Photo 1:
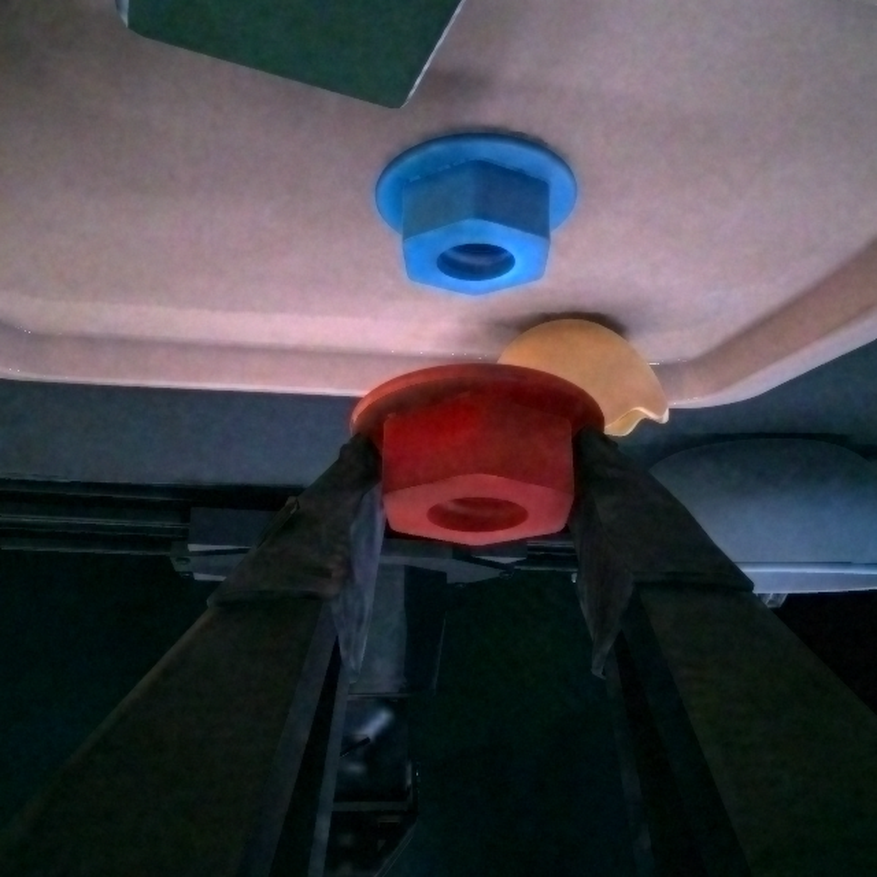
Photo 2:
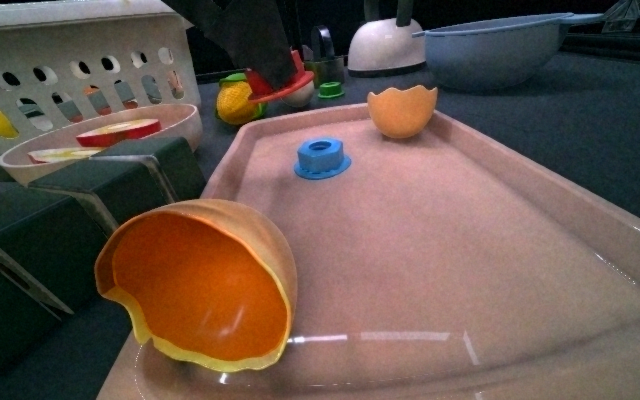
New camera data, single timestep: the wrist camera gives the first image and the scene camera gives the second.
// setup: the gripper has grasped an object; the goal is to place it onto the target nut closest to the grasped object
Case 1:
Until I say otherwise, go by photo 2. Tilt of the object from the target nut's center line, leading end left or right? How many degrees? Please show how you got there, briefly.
Leading end at [281, 89]
10 mm back along its center line: [273, 67]
If it were straight, that would be at [277, 66]
The difference has a component of 4.2 px left
At about 2.15 px/mm, that's 4.2 / 2.15 = 2.0 mm
Its tail end leans asin(2.0 / 10) = 12° that way, so its leading end points right
So: Right, 12°
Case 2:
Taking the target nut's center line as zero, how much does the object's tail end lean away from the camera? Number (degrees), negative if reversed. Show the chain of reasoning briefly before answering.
If it were straight, the object would be seen about 81° from end-on
It's seen about 80° from end-on
Its tail end leans 81 - 80 = 1° toward the camera, so its leading end points away from the camera
So: -1
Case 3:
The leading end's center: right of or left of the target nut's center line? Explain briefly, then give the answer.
Leading end at [281, 89], target nut at [319, 145]
Gap along the axis ≈ 32.4 mm
Pushed straight on, it lands at [293, 151]
Its miss has a component of 26.7 px left
Scale that way ≈ 1.78 px/mm
Offset = 26.7 / 1.78 = 15.0 mm
So: Left
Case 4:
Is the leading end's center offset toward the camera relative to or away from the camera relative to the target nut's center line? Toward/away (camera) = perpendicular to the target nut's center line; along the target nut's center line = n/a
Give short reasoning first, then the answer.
Photo 2: leading end at [281, 89], target nut at [319, 145]
Photo 1: leading end at [476, 425], target nut at [475, 263]
Let g be the gap along the axis, d the offset away from photo 2's camera, and s the offset to the right in photo 2
s ≈ -15.1 mm
In photo 2 it looks 29.0 mm out along the axis: 0.93 g + 0.37 d + 0.02 s = 29.0
In photo 1 it looks 0.1 mm across the axis (right is positive): 0.99 d - 0.14 s = 0.1
Solving: g = 32.3 mm, d = -2.0 mm
So: Toward
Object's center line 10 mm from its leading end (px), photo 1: [476, 493]
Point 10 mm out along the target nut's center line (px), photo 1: [475, 318]
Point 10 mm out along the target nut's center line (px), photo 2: [317, 128]
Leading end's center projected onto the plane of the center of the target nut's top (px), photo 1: [475, 214]
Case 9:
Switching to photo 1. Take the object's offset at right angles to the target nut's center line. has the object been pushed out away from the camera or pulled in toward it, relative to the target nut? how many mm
pulled in toward the camera, 15.2 mm
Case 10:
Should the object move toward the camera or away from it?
away
